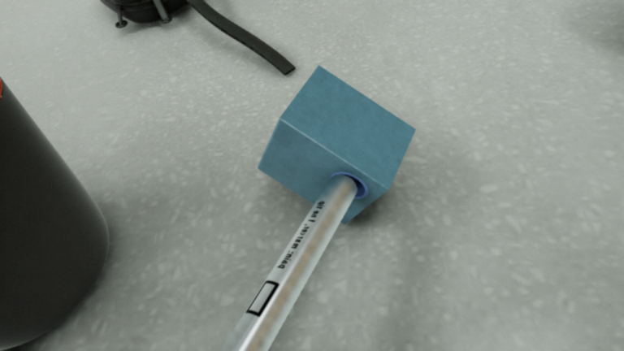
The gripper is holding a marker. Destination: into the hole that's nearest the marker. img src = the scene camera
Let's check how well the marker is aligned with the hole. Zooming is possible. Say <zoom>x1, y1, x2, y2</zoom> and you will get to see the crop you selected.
<zoom>230, 120, 410, 300</zoom>
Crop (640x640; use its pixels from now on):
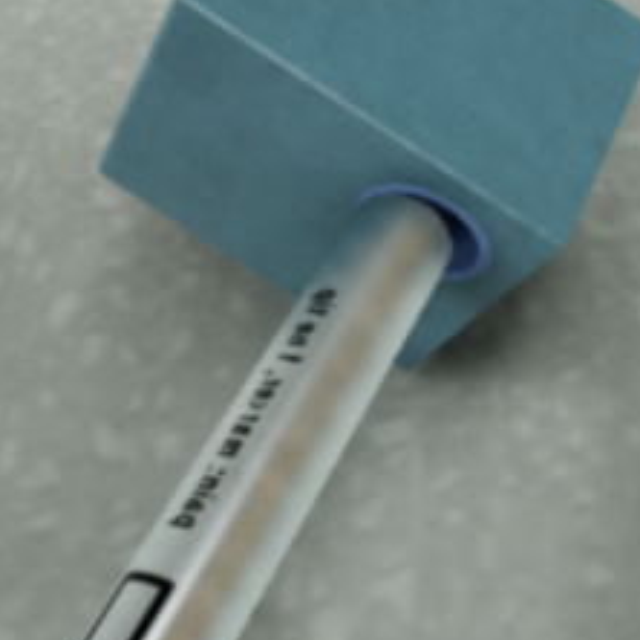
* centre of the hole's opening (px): (422, 233)
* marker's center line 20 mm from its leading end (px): (323, 367)
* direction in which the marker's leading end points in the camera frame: [0.45, -0.65, 0.62]
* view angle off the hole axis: 57°
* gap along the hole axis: 2 mm
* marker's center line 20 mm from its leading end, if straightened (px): (325, 381)
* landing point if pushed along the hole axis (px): (414, 213)
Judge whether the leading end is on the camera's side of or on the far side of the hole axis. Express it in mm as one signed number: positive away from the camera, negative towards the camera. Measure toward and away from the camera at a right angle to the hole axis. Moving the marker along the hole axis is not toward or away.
-3
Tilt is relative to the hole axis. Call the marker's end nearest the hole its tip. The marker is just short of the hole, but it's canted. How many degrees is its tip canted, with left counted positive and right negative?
-2°
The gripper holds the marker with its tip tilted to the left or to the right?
The tip is tilted to the right.
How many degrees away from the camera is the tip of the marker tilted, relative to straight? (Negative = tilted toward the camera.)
7°
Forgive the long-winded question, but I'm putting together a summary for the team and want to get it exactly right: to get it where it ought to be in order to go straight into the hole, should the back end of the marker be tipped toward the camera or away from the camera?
Away
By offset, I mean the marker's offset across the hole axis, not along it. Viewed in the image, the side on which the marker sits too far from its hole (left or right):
Left
